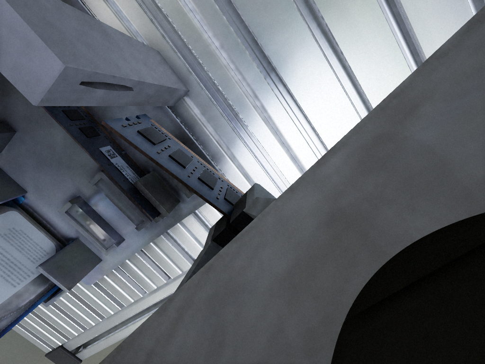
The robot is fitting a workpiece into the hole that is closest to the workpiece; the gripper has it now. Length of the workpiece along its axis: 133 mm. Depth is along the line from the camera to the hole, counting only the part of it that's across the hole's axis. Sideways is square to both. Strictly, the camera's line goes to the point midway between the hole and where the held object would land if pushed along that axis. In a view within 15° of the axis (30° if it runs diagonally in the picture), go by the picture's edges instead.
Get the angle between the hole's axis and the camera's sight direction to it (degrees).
65 degrees
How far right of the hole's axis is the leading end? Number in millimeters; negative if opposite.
-3.9
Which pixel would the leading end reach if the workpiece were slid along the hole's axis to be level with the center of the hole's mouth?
(104, 93)
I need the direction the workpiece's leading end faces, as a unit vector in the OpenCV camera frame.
[-0.76, -0.62, -0.21]
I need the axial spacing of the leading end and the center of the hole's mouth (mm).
12.1 mm
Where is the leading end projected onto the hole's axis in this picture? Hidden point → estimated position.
(134, 112)
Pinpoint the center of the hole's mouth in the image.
(112, 87)
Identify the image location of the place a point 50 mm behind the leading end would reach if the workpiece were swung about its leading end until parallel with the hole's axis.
(205, 205)
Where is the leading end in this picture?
(126, 117)
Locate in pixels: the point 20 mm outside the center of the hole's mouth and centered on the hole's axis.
(147, 127)
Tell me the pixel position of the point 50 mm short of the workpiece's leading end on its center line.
(220, 190)
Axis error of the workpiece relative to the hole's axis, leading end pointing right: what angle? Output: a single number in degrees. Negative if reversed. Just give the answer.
-11
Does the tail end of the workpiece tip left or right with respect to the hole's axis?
right
